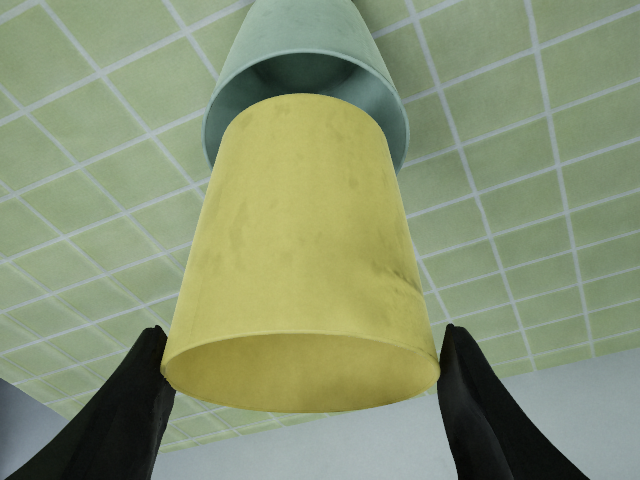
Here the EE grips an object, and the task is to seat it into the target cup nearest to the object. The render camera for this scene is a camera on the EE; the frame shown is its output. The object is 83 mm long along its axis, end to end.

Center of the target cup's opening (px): [306, 146]
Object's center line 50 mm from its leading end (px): [302, 275]
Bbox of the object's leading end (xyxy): [226, 89, 382, 191]
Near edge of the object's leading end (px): [302, 89]
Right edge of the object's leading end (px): [381, 146]
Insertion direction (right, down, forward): [-0.03, -0.72, 0.69]
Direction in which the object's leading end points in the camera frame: [-0.01, -0.87, 0.50]
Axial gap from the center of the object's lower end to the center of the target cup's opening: 7.2 mm
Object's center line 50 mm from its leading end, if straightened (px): [305, 252]
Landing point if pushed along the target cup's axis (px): [304, 134]

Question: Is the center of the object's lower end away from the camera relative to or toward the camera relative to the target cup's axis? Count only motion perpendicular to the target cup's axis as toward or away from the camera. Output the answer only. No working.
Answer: Toward

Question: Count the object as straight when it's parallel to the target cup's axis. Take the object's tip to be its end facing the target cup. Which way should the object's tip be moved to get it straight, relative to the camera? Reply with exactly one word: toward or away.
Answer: away

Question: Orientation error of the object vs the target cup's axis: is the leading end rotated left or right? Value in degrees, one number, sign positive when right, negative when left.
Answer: 1

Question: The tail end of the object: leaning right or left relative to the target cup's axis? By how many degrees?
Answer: Left, 1°
